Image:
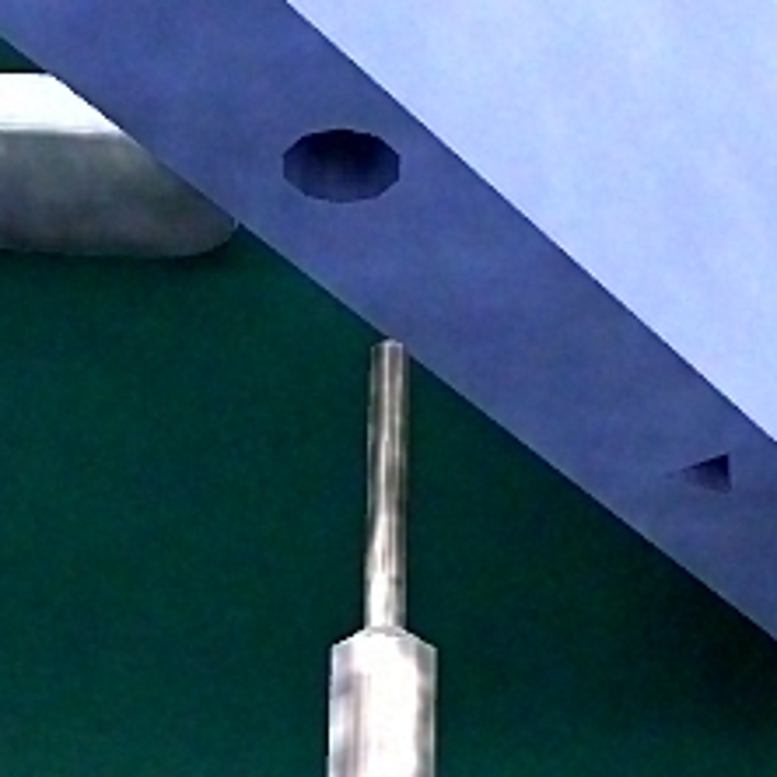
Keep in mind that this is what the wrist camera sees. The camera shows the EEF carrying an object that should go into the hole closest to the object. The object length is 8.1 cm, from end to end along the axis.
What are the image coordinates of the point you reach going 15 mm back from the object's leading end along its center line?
[385, 584]
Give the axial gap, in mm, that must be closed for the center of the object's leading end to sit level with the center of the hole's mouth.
16 mm
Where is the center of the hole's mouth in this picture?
[341, 166]
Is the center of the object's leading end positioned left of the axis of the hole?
No
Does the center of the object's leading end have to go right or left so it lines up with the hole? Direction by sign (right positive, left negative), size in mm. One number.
-3
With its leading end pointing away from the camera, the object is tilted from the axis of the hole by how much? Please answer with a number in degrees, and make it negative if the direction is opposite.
-5.5
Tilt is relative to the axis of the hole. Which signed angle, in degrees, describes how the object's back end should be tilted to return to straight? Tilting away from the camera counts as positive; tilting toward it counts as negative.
-5.5°
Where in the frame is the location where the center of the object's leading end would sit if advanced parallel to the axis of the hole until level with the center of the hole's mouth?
[394, 130]
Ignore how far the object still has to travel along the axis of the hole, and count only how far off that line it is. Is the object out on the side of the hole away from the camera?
No
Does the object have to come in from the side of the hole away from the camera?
No
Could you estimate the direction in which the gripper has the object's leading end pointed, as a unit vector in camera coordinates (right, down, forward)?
[0.01, -0.88, 0.47]
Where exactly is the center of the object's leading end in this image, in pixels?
[390, 344]
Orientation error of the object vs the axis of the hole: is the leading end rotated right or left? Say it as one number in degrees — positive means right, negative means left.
-0.1
